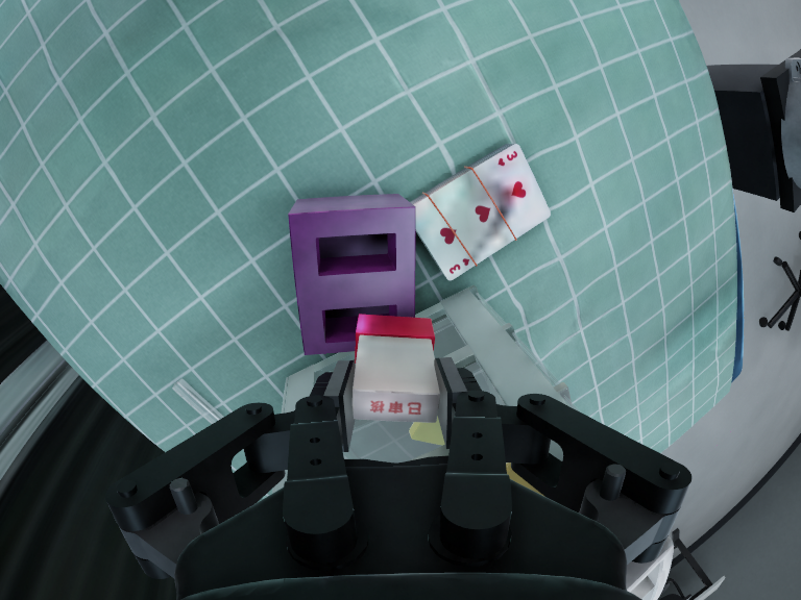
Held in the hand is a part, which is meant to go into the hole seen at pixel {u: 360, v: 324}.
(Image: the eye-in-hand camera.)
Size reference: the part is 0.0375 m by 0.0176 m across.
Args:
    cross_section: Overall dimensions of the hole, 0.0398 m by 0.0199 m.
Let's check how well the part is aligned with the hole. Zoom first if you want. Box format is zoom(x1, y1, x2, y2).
zoom(240, 210, 480, 450)
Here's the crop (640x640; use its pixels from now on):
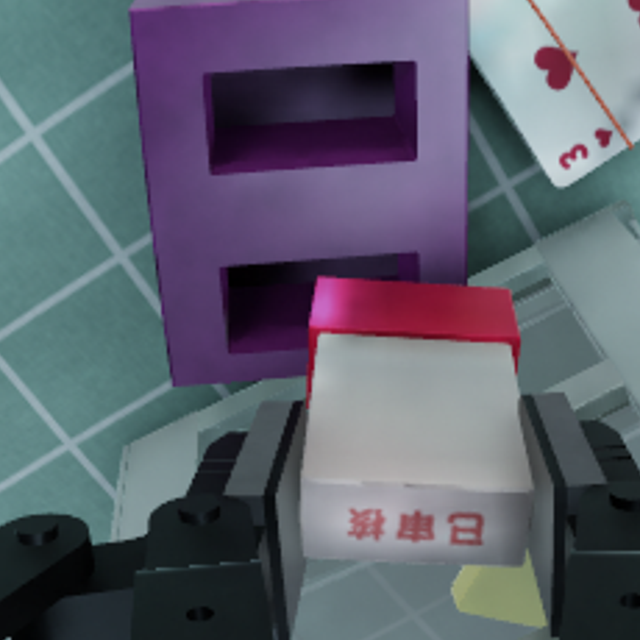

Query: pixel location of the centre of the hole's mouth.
[321, 304]

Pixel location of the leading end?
[410, 321]

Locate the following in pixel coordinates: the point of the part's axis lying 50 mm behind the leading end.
[414, 470]

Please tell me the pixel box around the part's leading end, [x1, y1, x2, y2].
[314, 275, 510, 365]

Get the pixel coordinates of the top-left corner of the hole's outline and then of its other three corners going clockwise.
[218, 266], [418, 251], [420, 338], [228, 355]

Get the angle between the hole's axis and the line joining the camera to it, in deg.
27 degrees

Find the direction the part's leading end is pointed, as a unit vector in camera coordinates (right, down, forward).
[-0.03, -0.39, 0.92]

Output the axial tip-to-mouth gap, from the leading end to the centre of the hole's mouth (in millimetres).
7.9 mm

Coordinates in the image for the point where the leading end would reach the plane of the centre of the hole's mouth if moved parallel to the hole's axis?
[404, 304]

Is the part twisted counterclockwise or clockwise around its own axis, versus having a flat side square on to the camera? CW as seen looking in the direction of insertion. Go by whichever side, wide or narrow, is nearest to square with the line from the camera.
Clockwise

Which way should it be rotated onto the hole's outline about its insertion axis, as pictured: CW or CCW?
CCW

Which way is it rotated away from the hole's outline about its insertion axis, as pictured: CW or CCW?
CW

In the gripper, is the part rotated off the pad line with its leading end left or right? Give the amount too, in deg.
0 degrees

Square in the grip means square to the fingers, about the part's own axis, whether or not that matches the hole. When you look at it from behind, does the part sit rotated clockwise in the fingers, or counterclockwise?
clockwise

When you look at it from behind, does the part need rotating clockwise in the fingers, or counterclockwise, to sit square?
counterclockwise

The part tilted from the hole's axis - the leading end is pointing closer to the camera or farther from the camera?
Farther

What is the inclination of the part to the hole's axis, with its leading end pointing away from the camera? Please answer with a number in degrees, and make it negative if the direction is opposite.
2

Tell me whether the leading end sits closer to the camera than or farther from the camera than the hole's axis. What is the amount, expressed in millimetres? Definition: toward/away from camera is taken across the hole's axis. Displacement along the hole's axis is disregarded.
Farther, 4.7 mm

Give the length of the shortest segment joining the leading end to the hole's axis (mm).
16.9 mm
